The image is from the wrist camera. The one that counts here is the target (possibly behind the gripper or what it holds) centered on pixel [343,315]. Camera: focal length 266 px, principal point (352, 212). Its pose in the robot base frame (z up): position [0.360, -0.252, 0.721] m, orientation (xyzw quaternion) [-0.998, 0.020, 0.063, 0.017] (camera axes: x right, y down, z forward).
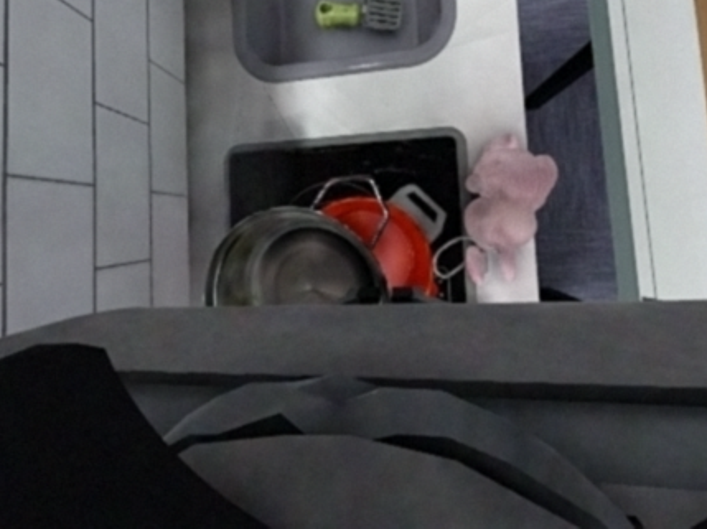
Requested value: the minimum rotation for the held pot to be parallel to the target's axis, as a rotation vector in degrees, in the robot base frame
[-5, 6, 0]
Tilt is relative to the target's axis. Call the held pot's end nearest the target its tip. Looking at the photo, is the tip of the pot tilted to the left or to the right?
To the right.
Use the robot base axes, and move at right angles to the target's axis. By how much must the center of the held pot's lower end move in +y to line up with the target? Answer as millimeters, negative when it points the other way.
-31.6
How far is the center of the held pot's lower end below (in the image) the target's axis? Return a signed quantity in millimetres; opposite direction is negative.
-31.2
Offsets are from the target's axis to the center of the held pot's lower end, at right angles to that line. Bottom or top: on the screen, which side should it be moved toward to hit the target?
bottom
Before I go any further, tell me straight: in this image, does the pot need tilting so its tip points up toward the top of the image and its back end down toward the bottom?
No
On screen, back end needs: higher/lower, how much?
Higher, 5°
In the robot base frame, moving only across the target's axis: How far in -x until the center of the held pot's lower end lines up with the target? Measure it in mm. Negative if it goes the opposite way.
-9.9
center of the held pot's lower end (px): (312, 288)
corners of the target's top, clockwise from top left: (228, 153), (457, 134), (479, 505), (236, 484)
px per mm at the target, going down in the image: 1.3
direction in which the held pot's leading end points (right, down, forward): [0.22, -0.06, 0.97]
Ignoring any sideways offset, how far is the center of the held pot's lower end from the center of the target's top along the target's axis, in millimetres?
Unclear at this size: roughly 30 to 52 mm. A closer look would help.
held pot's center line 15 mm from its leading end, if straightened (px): (305, 295)
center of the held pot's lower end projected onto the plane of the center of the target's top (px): (329, 273)
